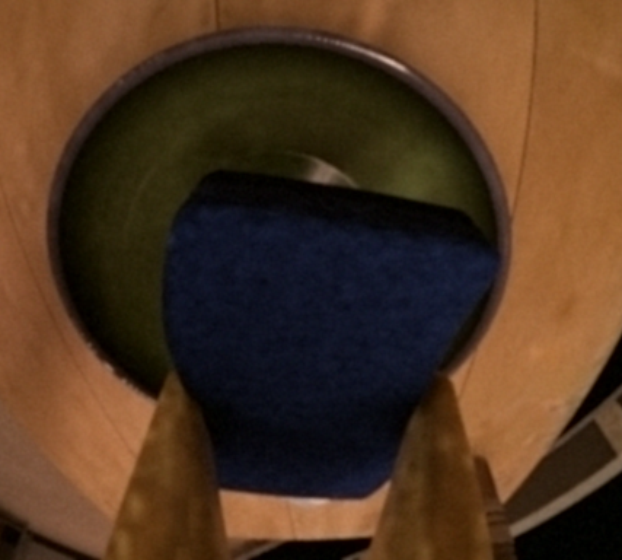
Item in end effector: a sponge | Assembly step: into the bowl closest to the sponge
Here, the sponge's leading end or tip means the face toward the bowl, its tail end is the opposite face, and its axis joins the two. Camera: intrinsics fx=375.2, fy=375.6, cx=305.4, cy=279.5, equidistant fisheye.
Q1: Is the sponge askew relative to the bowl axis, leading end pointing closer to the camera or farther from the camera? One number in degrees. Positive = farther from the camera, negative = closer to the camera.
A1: -1

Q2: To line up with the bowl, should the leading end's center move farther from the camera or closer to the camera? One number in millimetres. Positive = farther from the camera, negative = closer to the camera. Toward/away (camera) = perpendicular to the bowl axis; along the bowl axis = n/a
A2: 9.7

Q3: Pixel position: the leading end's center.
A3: (308,361)

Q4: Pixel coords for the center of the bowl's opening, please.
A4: (269,302)

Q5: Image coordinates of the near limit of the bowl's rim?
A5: (283,36)

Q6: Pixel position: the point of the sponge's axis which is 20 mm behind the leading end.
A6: (308,413)

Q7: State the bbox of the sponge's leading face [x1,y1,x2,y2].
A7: [177, 169, 474, 454]

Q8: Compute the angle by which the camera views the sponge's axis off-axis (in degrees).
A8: 46°

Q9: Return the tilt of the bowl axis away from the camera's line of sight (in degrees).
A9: 37°

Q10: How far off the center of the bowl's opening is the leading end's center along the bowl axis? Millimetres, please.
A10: 41.8 mm

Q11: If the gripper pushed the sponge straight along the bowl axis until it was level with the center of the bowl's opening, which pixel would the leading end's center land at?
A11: (307,285)
